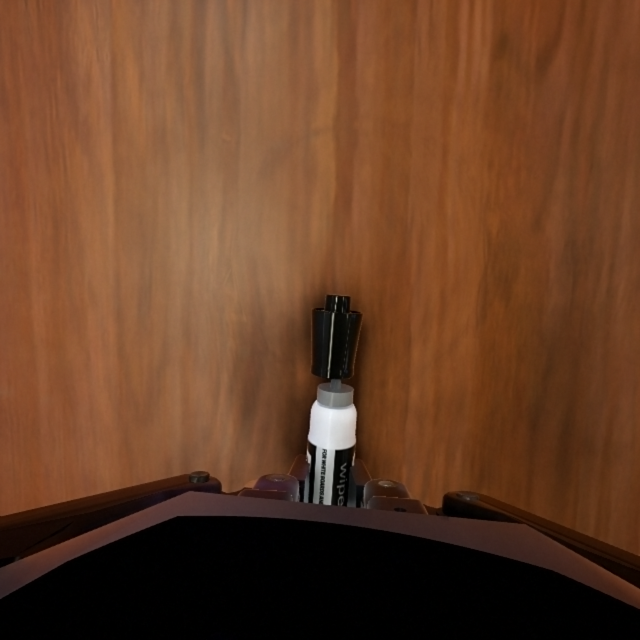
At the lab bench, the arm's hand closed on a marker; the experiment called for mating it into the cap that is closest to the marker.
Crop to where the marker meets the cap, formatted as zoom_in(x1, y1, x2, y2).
zoom_in(230, 320, 410, 500)
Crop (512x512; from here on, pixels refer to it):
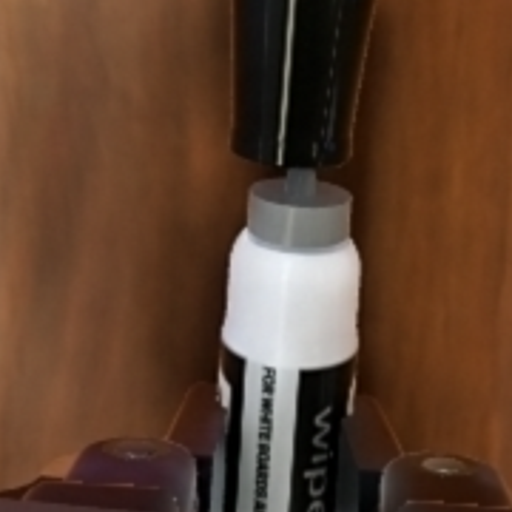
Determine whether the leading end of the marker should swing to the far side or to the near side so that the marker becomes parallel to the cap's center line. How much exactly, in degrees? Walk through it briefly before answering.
Leading end at [302, 163]
30 mm back along its center line: [286, 389]
If it were straight, that would be at [282, 389]
The difference has a component of 0.0 px to the near side
At about 3.71 px/mm, that's 0.0 / 3.71 = 0.0 mm
Its tail end leans asin(0.0 / 30) = 0° that way
=> 0°
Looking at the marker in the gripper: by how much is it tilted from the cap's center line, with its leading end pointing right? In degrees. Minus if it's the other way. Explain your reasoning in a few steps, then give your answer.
Leading end at [302, 163]
30 mm back along its center line: [286, 389]
If it were straight, that would be at [282, 389]
The difference has a component of 3.5 px right
At about 7.74 px/mm, that's 3.5 / 7.74 = 0.5 mm
Its tail end leans asin(0.5 / 30) = 1° that way, so its leading end points left
=> -1
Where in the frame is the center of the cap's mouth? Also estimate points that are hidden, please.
[289, 152]
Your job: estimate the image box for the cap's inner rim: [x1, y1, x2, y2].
[234, 138, 344, 168]
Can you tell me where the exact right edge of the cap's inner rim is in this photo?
[345, 157]
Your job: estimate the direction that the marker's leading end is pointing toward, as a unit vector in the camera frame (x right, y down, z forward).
[0.07, -0.99, -0.10]
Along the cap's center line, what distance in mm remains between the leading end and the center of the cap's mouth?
1.2 mm
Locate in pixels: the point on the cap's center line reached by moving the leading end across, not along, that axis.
[288, 161]
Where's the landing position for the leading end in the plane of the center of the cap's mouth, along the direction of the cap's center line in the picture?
[303, 154]
